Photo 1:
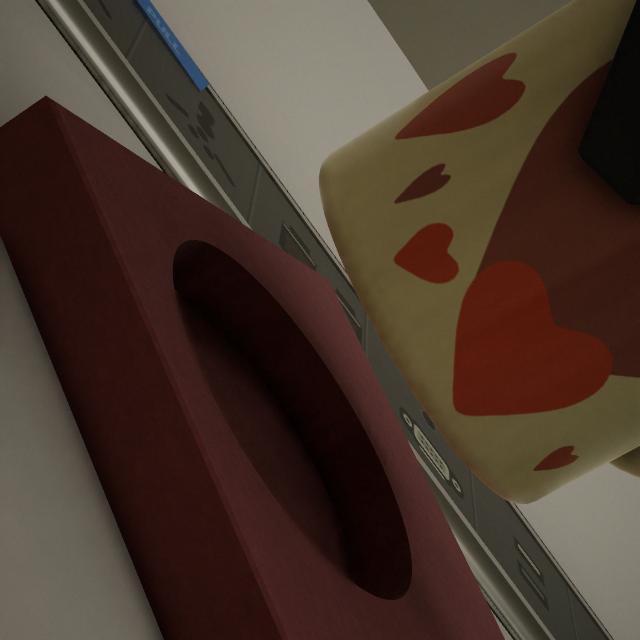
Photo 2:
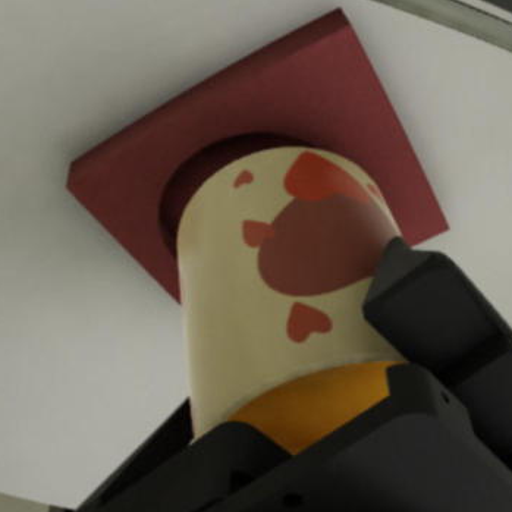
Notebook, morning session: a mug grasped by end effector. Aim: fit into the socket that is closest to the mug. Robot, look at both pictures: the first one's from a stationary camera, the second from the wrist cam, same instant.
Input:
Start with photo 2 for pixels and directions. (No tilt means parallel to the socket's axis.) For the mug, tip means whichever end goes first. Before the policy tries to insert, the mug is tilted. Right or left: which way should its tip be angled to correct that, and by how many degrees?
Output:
Right, 2 degrees
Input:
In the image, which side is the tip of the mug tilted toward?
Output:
Left
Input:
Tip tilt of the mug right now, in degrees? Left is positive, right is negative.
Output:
+2°
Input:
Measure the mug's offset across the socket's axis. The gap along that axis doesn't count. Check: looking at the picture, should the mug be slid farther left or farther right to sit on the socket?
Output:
Farther left
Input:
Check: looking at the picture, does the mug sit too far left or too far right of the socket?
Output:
Too far right
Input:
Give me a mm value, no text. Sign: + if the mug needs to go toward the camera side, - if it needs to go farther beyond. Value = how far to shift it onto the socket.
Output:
-10.2
